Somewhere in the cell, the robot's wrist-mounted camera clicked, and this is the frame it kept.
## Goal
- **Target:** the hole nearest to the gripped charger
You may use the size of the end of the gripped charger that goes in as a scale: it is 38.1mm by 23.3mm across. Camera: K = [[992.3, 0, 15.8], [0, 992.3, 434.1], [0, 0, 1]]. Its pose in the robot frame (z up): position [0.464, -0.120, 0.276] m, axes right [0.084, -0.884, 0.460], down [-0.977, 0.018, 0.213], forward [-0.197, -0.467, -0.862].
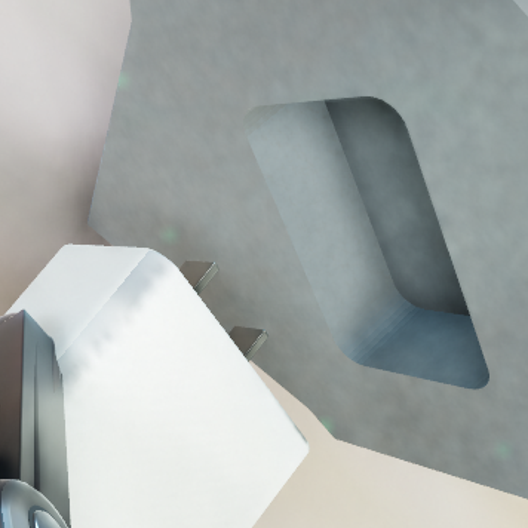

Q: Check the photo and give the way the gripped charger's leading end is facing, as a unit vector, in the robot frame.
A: [0.76, -0.65, -0.03]

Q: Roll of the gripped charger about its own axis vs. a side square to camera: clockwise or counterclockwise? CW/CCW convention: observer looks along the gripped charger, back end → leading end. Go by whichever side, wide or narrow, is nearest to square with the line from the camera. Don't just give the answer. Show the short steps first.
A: Across its leading end, its midline runs from (200, 259) to (254, 333)
Square to the camera, that would run from (185, 264) to (271, 330)
So it's rolled about 35° clockwise
Answer: clockwise

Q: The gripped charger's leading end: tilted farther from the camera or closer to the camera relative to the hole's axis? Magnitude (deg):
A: 4 degrees closer

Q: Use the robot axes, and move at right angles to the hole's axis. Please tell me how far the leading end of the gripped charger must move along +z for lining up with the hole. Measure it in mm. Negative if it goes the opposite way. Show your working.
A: Move down in the image ≈ 6.7 mm, along [-0.66, -0.54, 0.52]
Move farther from the camera ≈ -16.3 mm, along [-0.40, -0.33, -0.86]
z: 6.7 × 0.52 + -16.3 × -0.86 = 17.5 mm
Answer: +17.5

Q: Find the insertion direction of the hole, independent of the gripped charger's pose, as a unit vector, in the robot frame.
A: [0.63, -0.78, 0.00]

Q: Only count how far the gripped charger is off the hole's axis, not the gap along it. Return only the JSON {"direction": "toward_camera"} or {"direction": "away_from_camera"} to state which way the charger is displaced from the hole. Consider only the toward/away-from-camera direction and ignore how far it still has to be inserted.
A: {"direction": "away_from_camera"}

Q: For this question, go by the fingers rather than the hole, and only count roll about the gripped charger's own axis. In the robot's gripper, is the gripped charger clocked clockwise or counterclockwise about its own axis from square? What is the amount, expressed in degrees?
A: 2 degrees clockwise

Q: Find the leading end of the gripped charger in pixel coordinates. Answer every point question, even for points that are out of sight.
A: (228, 297)

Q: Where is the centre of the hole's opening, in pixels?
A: (364, 249)

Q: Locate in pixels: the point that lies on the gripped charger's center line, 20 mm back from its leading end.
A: (136, 412)

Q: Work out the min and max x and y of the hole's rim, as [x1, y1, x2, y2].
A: [234, 94, 497, 395]

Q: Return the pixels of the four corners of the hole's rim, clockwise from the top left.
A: (234, 106), (395, 94), (497, 395), (342, 361)

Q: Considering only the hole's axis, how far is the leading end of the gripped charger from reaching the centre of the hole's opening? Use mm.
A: 8.5 mm

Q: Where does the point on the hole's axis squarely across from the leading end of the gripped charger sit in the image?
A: (316, 293)

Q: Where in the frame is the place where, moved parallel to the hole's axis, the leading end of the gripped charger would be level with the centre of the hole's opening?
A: (272, 259)
